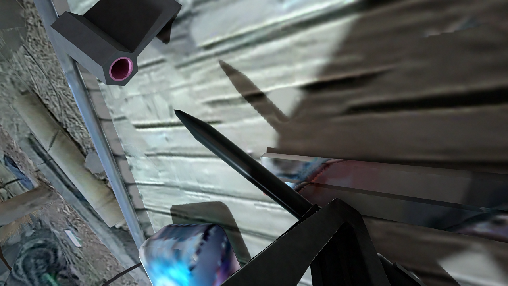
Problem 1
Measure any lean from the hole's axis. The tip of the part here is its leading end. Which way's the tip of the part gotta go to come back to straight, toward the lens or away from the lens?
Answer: Away
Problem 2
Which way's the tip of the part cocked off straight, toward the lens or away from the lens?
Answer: Toward
